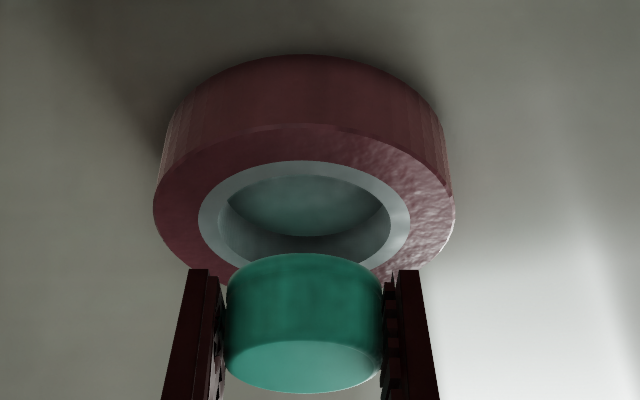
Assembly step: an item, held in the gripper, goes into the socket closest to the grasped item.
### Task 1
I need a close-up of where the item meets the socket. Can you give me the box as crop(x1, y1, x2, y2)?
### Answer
crop(150, 90, 460, 400)
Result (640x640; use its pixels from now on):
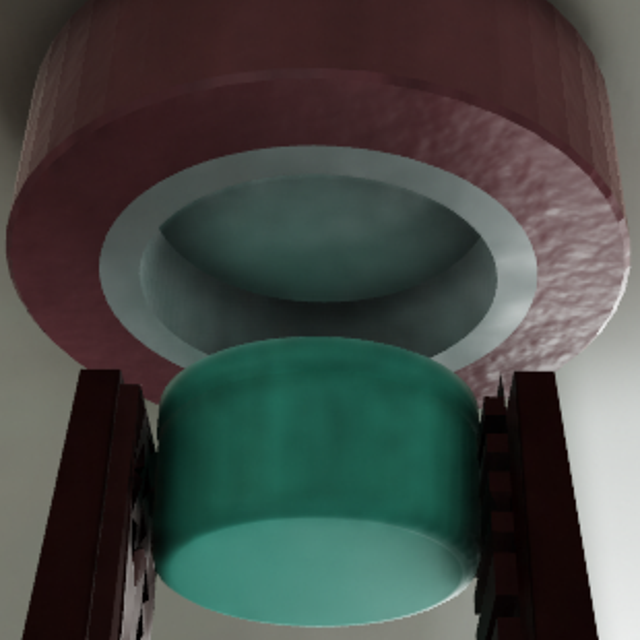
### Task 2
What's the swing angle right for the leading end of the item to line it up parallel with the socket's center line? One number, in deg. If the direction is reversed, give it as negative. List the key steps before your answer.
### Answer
Leading end at (319,417)
10 mm back along its center line: (317,507)
If it were straight, that would be at (317,505)
The difference has a component of 0.4 px right
At about 10.0 px/mm, that's 0.4 / 10.0 = 0.0 mm
Its rear end leans asin(0.0 / 10) = 0° that way
=> 0
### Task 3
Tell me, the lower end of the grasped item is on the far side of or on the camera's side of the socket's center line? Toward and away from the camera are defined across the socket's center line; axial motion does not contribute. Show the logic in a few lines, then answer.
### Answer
Leading end at (319,417), socket at (318,286)
Gap along the axis ≈ 8.8 mm
Pushed straight in, it lands at (320,345)
Its miss has a component of 58.3 px away from the camera
Scale that way ≈ 5.24 px/mm
Offset = 58.3 / 5.24 = 11.1 mm
=> far side
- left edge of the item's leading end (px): (159,414)
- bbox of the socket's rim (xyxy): [139, 174, 496, 378]
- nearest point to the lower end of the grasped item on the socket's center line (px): (316,361)
